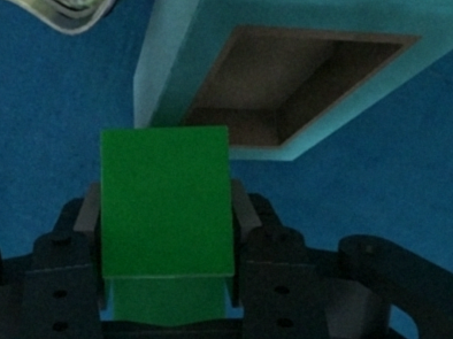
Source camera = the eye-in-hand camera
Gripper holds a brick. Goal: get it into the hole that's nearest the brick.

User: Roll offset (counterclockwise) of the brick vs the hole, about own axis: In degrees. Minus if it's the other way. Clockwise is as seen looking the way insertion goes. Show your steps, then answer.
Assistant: Across its leading end, its midline runs from (112, 156) to (215, 153)
Matched to the hole, that would run from (112, 154) to (213, 155)
So it's rolled about 10° counterclockwise
So: +10
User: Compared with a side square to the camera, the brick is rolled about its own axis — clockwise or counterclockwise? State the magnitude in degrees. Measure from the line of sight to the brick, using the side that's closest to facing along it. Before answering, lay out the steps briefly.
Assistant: Across its leading end, its midline runs from (112, 156) to (215, 153)
Square to the camera, that would run from (112, 156) to (215, 153)
So it's rolled about 0°
So: 0 degrees
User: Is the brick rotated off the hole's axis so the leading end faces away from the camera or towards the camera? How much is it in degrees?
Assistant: towards, 5 degrees
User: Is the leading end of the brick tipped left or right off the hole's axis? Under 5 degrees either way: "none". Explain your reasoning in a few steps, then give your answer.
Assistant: Leading end at (164, 155)
30 mm back along its center line: (166, 255)
If it were straight, that would be at (167, 255)
The difference has a component of 0.9 px left
At about 3.45 px/mm, that's 0.9 / 3.45 = 0.3 mm
Its back end leans asin(0.3 / 30) = 1° that way, so its leading end points right
So: none
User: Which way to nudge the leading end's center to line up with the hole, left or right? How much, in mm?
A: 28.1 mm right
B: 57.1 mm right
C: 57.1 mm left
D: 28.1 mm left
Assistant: A
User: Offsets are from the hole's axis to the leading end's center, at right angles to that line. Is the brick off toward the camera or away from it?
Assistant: away
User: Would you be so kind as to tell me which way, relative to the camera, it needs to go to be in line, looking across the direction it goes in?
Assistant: Toward the camera
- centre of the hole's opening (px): (264, 104)
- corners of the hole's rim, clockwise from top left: (239, 34), (406, 43), (278, 146), (173, 143)
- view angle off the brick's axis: 77 degrees
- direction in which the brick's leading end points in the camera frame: [-0.02, -0.99, 0.16]
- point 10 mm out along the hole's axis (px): (267, 141)
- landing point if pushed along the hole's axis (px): (163, 137)
